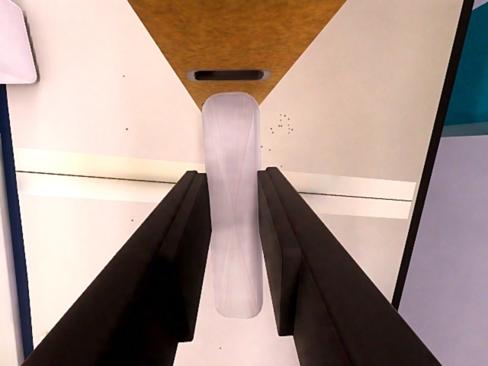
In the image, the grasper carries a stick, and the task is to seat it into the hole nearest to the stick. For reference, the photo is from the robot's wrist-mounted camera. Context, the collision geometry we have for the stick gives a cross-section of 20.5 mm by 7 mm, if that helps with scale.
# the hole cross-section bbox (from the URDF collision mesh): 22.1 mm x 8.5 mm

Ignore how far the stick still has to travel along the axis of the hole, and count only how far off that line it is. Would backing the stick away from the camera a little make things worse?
Yes

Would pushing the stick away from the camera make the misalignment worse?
Yes

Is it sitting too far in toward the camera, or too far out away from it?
Too far out away from it
